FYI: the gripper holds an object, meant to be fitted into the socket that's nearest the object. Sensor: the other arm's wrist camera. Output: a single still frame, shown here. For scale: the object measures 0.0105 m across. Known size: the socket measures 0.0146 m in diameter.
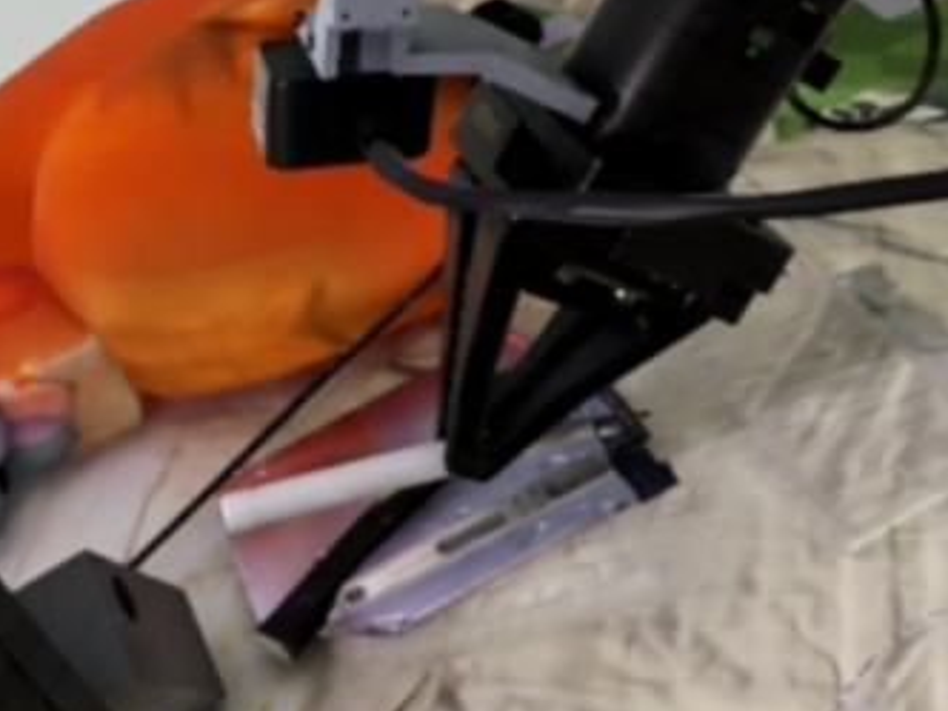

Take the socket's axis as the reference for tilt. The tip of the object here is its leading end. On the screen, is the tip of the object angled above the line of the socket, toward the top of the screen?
Yes
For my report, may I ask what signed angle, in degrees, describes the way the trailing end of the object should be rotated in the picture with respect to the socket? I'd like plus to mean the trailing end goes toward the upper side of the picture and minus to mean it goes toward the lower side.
+12°
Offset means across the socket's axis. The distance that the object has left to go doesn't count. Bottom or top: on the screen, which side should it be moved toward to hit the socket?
bottom
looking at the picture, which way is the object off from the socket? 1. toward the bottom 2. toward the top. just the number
2
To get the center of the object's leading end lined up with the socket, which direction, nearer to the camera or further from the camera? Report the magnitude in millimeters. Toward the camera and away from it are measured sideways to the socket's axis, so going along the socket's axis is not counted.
Can't tell exactly from this view: probably between 2 mm nearer and 12 mm further. A closer look or another angle would help.
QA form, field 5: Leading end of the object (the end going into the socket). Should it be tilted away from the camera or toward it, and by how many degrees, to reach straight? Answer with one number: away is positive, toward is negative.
11°
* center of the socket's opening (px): (125, 598)
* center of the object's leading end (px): (222, 516)
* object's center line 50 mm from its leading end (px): (394, 471)
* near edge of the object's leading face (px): (223, 516)
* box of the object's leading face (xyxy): [219, 497, 226, 534]
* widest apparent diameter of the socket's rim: 53 px
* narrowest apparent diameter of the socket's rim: 13 px
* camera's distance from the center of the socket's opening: 43.7 cm
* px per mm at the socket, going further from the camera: 0.9
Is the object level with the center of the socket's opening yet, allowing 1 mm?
no
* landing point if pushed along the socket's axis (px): (113, 576)
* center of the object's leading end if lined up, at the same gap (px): (233, 538)
